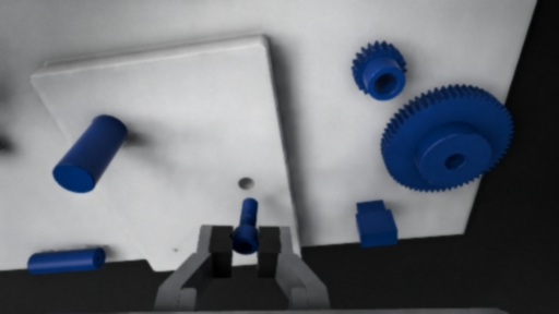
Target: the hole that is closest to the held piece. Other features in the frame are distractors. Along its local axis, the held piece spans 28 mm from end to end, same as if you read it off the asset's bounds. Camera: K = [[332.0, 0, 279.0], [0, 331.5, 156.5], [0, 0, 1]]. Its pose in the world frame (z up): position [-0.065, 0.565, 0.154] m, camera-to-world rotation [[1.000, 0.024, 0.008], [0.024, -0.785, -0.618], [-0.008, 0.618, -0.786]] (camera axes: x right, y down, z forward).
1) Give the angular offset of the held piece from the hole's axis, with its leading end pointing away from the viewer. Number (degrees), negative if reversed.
1

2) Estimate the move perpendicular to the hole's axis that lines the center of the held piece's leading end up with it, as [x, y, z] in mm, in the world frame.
[-2.9, 2.9, 0.0]

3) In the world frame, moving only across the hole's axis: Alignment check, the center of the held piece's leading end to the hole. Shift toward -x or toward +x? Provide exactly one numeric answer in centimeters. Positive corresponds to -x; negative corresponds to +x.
0.3

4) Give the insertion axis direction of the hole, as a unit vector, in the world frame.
[0.00, 0.00, -1.00]

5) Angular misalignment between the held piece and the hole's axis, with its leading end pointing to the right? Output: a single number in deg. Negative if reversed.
1

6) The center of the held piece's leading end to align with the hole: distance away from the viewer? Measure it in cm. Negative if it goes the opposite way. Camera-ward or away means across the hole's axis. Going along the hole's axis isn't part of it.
-0.3

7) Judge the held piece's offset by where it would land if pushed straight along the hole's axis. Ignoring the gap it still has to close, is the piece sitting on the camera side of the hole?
No

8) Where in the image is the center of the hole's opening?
(246,184)

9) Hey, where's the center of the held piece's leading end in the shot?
(250,202)

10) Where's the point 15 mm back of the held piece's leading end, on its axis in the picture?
(247,224)

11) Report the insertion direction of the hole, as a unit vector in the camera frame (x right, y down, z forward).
[0.01, -0.62, 0.79]

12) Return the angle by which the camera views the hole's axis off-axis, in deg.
43

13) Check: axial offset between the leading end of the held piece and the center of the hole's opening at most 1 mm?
no

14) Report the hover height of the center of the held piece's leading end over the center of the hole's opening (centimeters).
1.1

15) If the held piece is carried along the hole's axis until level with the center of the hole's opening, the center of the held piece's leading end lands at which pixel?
(252,188)
